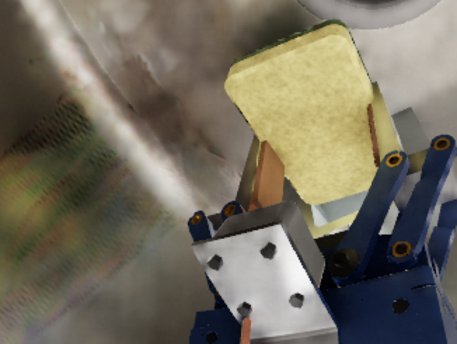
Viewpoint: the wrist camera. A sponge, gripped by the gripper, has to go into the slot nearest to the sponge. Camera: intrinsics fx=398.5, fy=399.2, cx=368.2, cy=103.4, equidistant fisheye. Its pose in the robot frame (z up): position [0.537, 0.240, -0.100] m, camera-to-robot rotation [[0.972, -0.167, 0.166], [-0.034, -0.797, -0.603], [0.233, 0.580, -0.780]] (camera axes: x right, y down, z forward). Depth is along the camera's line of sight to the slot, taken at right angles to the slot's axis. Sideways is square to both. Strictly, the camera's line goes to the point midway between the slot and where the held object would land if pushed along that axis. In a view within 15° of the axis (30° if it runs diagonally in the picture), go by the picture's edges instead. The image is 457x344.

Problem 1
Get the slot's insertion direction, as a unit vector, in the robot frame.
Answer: [0.31, -0.95, 0.00]

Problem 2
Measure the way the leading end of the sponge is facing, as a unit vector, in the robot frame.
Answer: [0.30, -0.95, 0.06]

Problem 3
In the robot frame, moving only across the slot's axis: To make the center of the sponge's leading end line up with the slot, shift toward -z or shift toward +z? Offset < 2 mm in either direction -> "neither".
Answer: +z

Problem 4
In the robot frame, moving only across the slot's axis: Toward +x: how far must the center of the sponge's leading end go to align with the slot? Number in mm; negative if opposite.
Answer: 1

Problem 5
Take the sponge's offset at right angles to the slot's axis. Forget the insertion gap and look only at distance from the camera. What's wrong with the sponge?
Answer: Too far from the camera.

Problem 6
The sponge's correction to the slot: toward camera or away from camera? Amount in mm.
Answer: Toward camera, 6 mm.

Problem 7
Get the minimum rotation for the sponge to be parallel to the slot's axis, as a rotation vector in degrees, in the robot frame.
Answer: [3, 1, 0]

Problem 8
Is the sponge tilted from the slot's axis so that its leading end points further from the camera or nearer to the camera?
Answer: Nearer

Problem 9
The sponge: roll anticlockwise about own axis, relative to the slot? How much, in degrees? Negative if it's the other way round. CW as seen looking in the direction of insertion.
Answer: -8

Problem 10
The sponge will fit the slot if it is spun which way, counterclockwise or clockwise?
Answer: counterclockwise

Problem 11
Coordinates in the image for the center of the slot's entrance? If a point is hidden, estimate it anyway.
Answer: (361, 192)

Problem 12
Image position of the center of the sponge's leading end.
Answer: (356, 182)

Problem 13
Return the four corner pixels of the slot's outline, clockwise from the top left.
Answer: (309, 198), (406, 156), (418, 184), (315, 228)

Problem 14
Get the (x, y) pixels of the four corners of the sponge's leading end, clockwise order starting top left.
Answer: (312, 183), (399, 155), (404, 180), (312, 208)

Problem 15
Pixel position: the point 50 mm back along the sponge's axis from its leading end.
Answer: (320, 120)

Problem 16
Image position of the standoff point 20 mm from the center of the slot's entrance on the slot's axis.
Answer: (349, 172)

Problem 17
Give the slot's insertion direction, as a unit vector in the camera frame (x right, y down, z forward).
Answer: [0.33, 0.71, 0.62]

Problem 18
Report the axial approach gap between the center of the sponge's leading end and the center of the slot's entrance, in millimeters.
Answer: 3 mm

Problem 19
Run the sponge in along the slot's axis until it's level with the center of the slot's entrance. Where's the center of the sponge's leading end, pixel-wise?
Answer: (358, 185)
